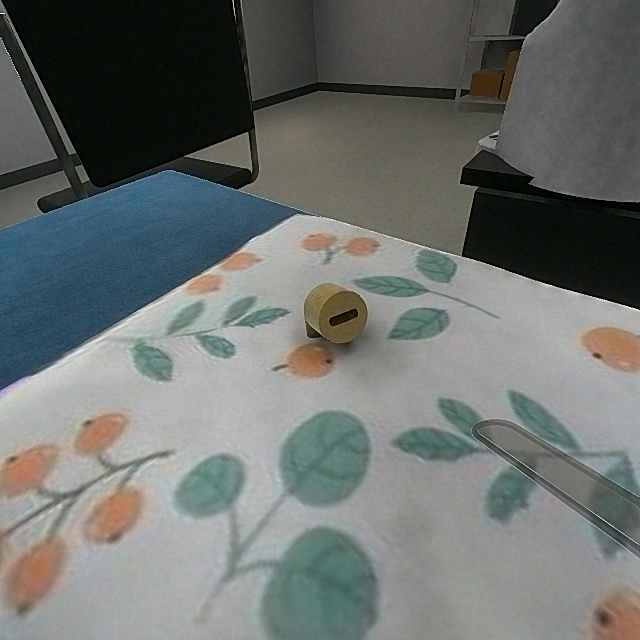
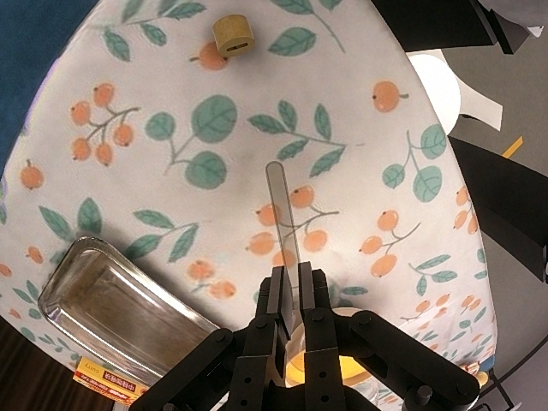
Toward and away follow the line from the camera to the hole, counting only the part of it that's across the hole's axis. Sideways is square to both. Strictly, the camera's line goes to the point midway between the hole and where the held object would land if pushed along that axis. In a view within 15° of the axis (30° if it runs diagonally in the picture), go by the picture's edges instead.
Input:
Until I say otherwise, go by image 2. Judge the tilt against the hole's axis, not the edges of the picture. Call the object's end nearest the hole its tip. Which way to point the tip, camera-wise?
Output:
Toward the camera.
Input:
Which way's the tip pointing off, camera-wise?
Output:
Away from the camera.
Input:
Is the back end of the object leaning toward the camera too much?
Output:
Yes
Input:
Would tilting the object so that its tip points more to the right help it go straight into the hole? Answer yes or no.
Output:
no
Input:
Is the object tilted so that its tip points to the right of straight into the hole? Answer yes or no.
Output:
yes
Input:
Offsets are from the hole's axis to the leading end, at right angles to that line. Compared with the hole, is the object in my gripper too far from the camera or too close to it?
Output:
It's too far from the camera.
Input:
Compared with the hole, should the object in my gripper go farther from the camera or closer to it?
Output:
It should go closer to the camera.
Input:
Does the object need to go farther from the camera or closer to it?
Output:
Closer to the camera, by 7 mm.
